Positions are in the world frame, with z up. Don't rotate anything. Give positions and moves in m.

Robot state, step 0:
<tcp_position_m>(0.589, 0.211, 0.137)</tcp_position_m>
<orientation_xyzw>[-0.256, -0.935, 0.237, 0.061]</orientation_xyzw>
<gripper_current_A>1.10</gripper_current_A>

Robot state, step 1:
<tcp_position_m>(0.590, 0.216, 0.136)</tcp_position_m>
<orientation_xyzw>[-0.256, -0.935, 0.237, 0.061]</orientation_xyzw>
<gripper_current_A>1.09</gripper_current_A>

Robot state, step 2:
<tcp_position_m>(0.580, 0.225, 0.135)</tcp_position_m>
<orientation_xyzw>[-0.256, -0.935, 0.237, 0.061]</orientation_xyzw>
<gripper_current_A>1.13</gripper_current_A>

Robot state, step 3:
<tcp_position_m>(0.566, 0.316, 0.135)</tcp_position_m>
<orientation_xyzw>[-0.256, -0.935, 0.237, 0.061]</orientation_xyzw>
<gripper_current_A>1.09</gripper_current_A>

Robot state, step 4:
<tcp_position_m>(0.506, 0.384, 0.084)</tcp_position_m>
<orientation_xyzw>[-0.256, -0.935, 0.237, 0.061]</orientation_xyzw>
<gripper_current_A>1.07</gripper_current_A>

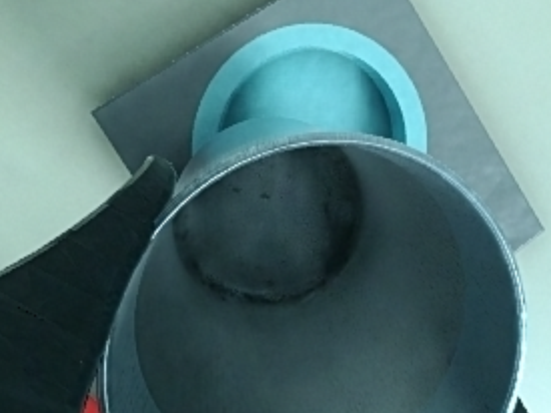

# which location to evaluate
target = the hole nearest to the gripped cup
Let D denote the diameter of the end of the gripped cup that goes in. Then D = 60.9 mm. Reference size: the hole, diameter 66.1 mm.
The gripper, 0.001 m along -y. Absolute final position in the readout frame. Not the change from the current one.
(0.506, 0.383, 0.084)
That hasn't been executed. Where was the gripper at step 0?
(0.589, 0.211, 0.137)
